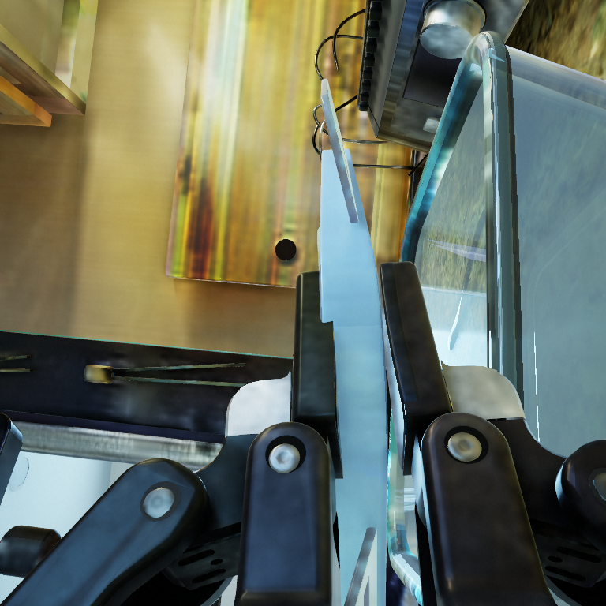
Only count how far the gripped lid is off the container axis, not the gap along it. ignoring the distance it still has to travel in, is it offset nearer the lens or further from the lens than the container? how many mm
further from the lens, 9 mm

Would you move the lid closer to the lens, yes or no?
Yes

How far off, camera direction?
9 mm too far from the camera.

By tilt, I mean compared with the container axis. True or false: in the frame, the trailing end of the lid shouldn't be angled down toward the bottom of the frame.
True

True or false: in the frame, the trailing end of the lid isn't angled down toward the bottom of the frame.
False

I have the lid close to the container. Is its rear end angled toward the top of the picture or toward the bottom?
Bottom

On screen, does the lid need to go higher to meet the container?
Yes

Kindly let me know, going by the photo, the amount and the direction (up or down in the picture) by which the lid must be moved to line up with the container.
Up, 23 mm

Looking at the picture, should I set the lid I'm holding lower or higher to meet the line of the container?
higher
